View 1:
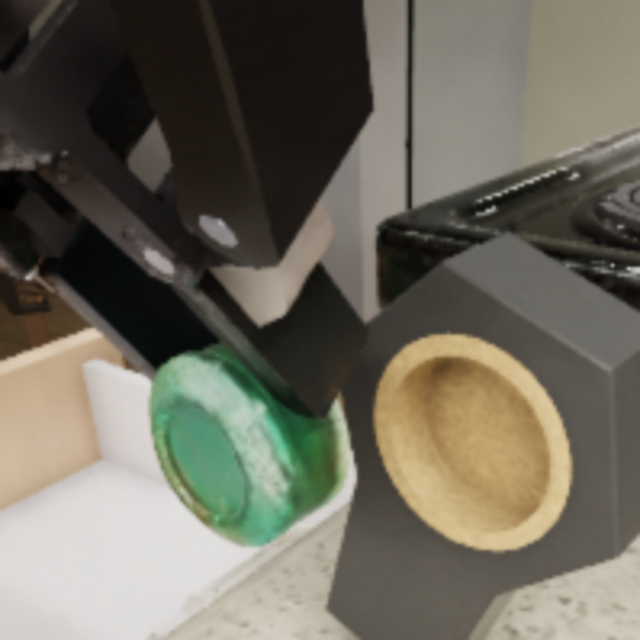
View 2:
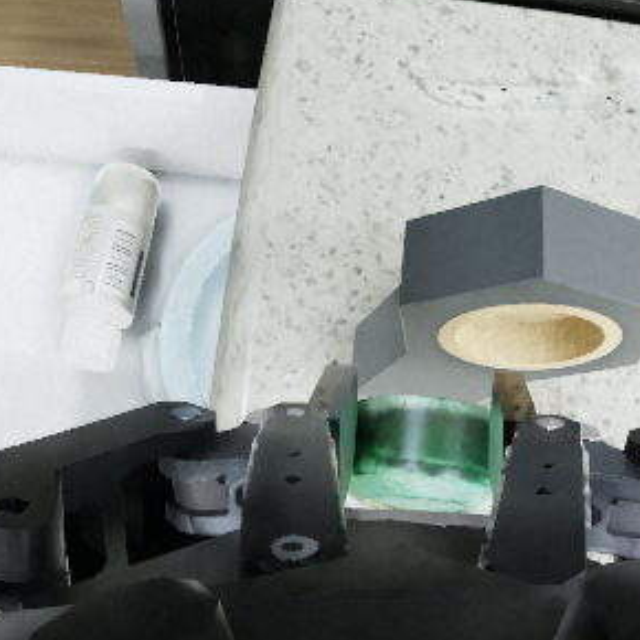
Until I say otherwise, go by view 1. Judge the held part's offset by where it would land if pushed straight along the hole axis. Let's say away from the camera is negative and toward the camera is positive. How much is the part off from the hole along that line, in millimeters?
-16.5 mm

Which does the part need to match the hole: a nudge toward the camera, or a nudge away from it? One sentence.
It needs a nudge toward the camera.

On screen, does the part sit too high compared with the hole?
Yes
